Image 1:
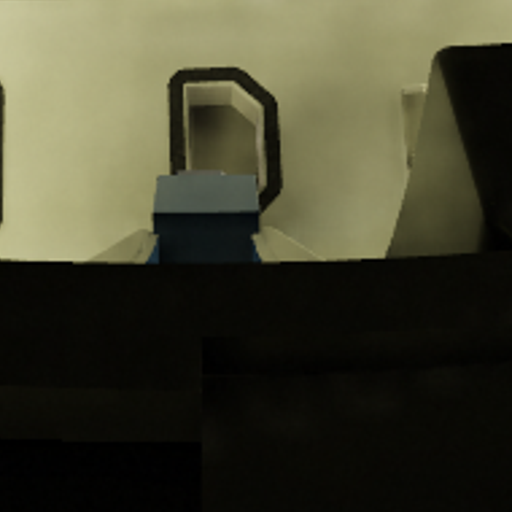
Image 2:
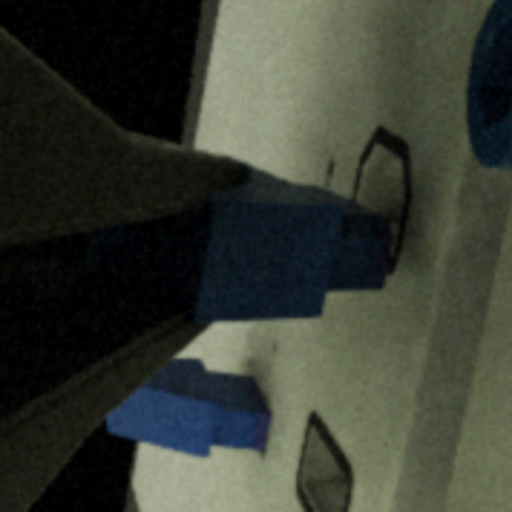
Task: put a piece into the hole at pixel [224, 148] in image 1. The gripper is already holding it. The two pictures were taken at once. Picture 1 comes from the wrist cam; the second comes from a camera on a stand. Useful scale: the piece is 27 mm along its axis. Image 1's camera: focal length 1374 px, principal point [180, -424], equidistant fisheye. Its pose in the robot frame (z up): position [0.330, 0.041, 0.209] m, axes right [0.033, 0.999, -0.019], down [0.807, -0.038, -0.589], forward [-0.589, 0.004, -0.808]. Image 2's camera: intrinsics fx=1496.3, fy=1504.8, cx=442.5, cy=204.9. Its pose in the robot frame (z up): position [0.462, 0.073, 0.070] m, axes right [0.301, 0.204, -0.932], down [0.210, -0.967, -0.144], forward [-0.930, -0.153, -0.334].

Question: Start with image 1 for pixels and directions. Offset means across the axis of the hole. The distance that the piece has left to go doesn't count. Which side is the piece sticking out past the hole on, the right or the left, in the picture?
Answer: left

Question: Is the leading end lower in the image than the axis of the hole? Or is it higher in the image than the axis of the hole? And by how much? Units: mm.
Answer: lower, 13 mm

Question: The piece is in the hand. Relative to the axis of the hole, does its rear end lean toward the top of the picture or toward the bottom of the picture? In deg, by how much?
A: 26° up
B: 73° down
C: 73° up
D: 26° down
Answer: D
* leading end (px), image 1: [207, 228]
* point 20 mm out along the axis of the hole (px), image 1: [226, 115]
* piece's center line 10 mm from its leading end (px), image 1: [207, 251]
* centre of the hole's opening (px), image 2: [380, 195]
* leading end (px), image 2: [343, 233]
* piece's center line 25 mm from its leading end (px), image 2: [159, 232]
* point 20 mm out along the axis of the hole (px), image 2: [220, 170]
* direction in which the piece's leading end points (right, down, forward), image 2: [0.71, 0.02, 0.71]
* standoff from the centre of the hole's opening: 7 mm
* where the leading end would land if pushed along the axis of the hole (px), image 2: [404, 242]
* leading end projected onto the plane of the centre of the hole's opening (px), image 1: [207, 236]

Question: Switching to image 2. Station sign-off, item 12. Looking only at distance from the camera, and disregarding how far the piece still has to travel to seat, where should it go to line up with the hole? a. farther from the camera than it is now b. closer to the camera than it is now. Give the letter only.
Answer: a

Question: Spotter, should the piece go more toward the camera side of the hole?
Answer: No
